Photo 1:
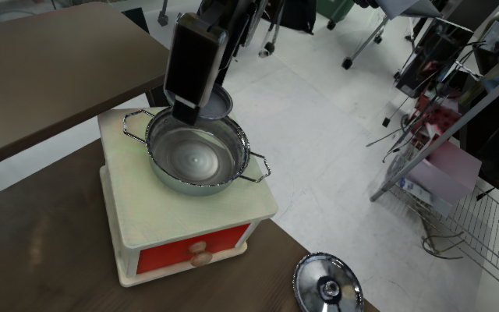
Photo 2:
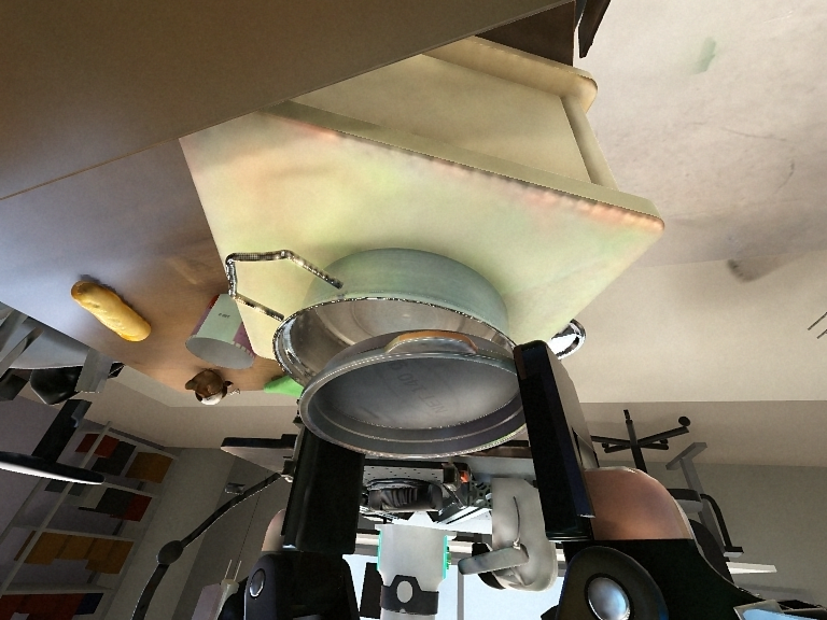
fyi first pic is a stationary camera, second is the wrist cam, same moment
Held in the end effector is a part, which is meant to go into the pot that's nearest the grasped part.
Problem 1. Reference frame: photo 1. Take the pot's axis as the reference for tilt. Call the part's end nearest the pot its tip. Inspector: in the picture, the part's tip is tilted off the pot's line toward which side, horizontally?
Left

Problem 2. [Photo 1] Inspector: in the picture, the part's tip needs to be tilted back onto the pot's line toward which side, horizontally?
Right

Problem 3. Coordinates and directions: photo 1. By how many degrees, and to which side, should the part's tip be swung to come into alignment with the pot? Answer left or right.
2 degrees, right

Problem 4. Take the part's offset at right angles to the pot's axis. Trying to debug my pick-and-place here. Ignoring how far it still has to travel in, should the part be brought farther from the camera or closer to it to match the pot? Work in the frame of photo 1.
Closer

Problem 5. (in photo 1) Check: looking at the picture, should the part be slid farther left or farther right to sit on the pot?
Farther right

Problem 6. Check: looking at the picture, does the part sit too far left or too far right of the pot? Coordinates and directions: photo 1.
Too far left

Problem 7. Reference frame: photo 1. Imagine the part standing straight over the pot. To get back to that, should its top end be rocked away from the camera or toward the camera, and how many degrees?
Toward the camera, 8 degrees.

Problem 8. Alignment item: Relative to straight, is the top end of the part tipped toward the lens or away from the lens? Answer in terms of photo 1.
The top end is tipped 8° away from the lens.

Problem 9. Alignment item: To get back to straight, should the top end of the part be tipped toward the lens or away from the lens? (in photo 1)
The top end should be tipped 8° toward the lens.
